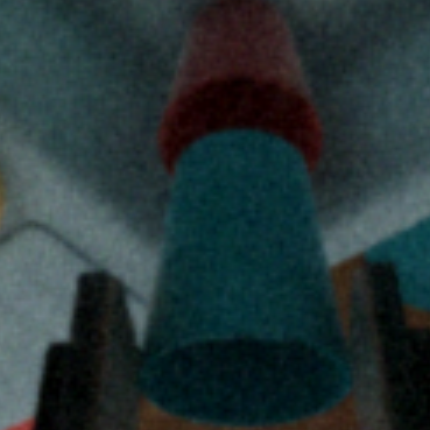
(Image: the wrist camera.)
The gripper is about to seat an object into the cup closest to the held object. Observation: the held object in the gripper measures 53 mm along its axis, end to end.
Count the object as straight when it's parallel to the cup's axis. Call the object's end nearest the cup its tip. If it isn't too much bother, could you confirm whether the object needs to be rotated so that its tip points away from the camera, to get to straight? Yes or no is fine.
Yes
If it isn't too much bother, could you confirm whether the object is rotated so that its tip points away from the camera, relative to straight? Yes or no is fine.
No
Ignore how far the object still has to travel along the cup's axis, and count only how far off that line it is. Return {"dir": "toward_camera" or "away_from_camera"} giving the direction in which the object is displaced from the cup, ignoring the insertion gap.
{"dir": "toward_camera"}
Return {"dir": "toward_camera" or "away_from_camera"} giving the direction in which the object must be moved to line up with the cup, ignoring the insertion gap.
{"dir": "away_from_camera"}
